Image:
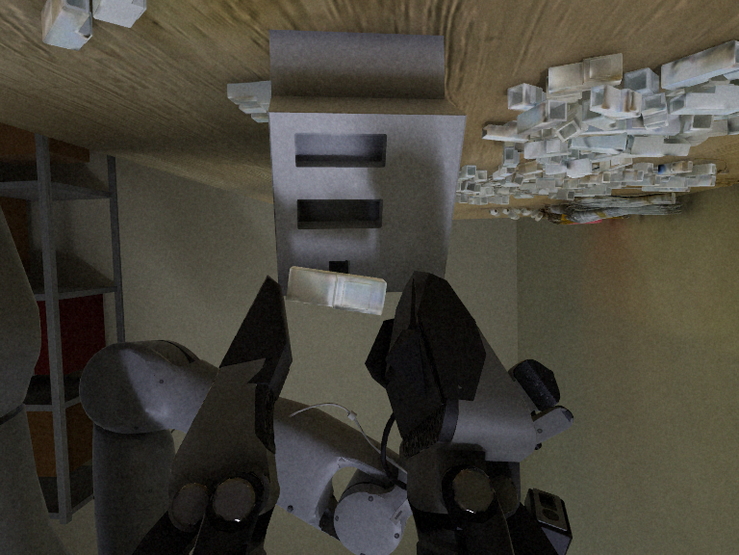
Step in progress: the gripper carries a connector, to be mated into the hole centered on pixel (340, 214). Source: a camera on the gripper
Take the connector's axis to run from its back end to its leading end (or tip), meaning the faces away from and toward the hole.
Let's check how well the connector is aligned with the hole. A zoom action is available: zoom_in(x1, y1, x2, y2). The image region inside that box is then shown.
zoom_in(260, 180, 440, 360)
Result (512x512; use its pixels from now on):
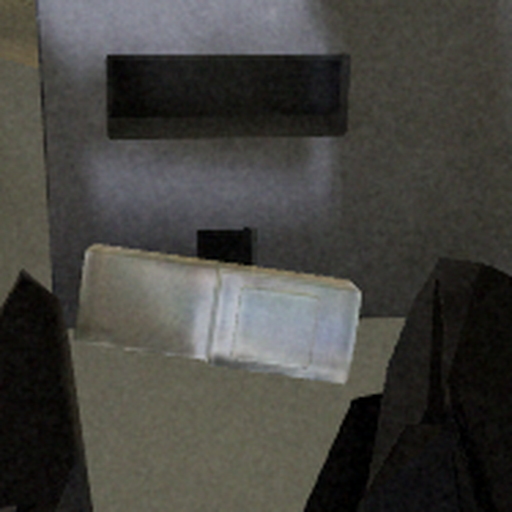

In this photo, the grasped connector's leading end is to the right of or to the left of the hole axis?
left

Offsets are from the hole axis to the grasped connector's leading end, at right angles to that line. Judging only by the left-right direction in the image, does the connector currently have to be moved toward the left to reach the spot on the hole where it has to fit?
No

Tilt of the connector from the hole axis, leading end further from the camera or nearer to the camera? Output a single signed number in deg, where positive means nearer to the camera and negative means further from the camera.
-25

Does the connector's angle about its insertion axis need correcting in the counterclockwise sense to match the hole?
Yes.

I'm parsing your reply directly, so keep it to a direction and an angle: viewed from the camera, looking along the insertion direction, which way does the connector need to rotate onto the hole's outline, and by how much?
counterclockwise 9°

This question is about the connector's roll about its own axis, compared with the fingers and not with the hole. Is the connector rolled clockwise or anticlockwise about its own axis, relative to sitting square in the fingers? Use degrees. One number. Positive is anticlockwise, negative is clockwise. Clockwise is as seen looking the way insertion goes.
-8

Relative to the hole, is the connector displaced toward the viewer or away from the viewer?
Away from the viewer
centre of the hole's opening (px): (229, 96)
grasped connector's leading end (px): (216, 306)
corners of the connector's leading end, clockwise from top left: (90, 243), (352, 280), (338, 368), (78, 333)
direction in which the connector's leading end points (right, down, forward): [-0.08, -0.10, 0.99]

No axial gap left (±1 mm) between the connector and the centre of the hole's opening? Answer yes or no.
no
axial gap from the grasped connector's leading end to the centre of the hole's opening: 25 mm
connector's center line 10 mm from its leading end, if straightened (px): (224, 363)
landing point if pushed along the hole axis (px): (199, 191)
